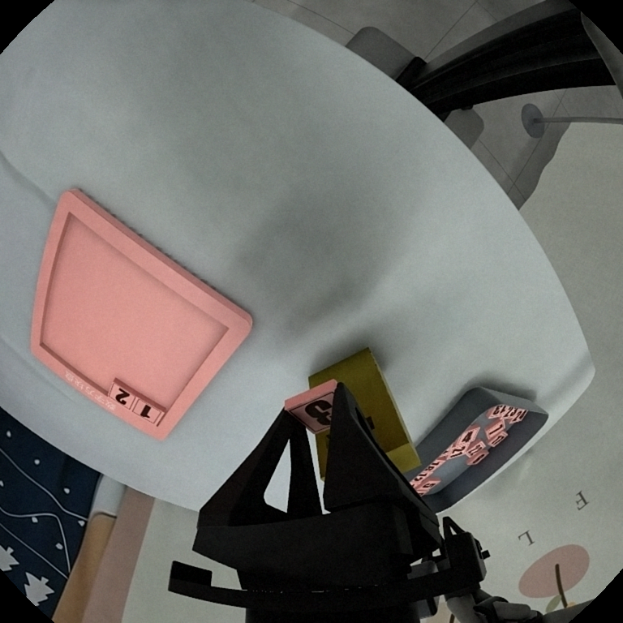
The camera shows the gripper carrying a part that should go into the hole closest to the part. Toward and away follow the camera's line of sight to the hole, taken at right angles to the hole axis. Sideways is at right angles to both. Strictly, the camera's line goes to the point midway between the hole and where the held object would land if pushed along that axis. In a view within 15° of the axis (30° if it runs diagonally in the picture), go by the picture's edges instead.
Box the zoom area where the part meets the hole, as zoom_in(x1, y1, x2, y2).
zoom_in(260, 350, 400, 490)
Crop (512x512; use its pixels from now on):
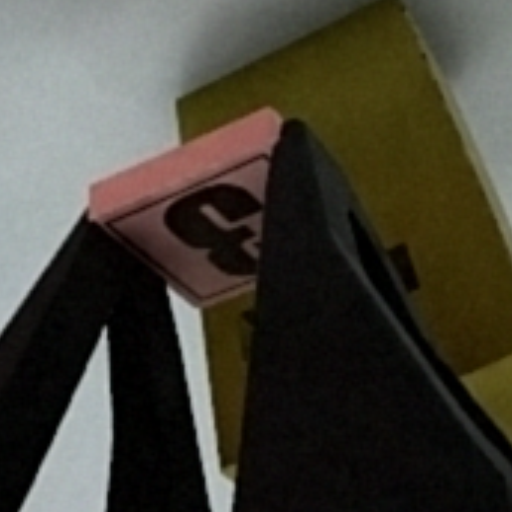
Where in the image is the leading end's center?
[278, 261]
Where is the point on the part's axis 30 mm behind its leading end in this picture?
[176, 165]
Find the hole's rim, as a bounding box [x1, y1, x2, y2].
[236, 241, 420, 361]
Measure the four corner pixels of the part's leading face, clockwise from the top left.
[194, 276], [361, 208], [369, 243], [197, 310]
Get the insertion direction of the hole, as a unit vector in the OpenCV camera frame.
[0.49, 0.75, 0.44]
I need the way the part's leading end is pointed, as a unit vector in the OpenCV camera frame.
[0.52, 0.69, 0.50]
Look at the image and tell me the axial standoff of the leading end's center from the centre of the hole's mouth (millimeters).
25.2 mm
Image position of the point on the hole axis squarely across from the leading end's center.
[261, 229]
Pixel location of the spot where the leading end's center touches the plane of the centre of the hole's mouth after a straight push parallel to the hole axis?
[342, 333]
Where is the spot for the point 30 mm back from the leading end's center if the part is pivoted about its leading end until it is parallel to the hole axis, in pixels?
[182, 150]
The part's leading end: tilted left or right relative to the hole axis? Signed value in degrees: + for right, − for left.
4
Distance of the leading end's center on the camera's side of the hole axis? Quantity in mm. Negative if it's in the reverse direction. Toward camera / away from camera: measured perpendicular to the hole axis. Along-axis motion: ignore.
7.9
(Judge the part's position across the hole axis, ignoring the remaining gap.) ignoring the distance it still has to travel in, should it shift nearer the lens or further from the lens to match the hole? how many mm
further from the lens, 7.9 mm
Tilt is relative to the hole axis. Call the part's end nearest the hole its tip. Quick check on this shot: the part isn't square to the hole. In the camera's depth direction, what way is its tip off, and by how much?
Away from the camera, 3°
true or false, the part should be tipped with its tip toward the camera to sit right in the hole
true
